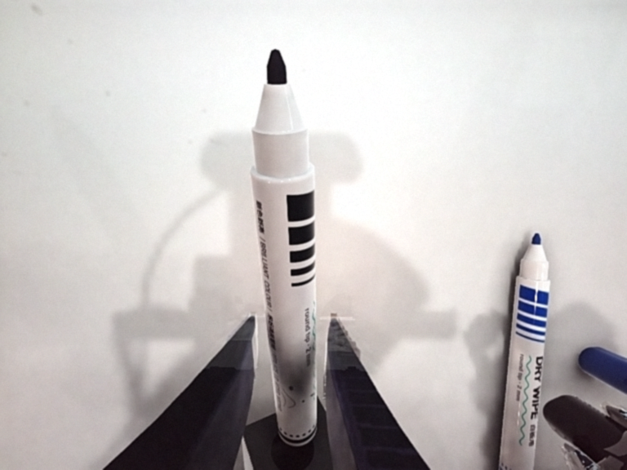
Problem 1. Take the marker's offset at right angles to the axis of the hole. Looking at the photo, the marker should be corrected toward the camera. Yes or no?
Yes
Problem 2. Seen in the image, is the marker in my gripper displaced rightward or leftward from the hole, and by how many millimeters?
Rightward, 1.7 mm
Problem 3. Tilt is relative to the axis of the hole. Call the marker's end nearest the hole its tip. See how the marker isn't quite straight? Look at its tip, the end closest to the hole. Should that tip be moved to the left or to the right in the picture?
Left
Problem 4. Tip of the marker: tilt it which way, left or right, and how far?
3° to the left
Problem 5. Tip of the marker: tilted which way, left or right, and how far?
3° to the right
